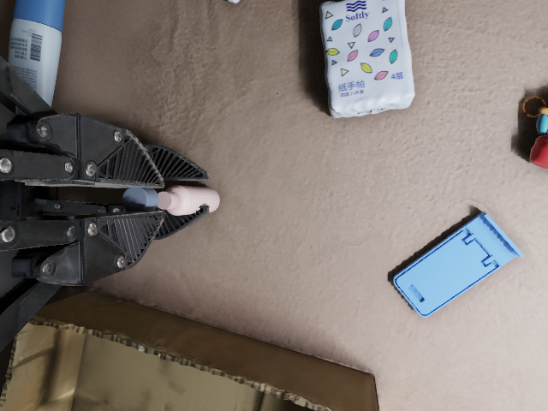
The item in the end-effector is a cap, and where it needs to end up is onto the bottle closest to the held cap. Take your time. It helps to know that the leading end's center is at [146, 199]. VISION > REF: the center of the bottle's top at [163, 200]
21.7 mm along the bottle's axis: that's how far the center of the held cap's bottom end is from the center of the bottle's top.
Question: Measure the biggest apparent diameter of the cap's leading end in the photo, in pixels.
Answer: 26 px
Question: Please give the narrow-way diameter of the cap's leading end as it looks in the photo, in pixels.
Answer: 25 px
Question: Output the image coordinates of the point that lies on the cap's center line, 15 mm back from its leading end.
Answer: [134, 199]
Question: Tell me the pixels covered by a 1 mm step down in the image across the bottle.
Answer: 1.6
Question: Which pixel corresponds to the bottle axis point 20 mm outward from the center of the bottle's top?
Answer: [144, 200]
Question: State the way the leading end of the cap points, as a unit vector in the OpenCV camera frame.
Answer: [0.08, -0.02, 1.00]
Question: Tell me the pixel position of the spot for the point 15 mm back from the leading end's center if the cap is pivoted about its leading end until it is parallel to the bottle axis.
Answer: [130, 199]
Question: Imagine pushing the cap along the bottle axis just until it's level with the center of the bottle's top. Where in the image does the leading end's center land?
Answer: [166, 199]
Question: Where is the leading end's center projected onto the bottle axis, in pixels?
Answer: [143, 200]
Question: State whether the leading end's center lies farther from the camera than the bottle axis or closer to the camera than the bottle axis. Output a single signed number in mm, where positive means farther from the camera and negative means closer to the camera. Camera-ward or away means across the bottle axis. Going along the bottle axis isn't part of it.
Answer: -2.5
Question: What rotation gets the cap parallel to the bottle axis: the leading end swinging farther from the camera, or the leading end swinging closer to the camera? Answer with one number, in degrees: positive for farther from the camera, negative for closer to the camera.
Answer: -9
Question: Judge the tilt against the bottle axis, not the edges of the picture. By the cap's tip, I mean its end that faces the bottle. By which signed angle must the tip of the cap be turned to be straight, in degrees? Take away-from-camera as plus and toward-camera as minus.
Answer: -9°
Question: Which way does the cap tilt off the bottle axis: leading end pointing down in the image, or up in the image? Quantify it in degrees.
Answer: 0°
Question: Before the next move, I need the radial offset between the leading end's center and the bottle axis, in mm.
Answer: 2.5 mm
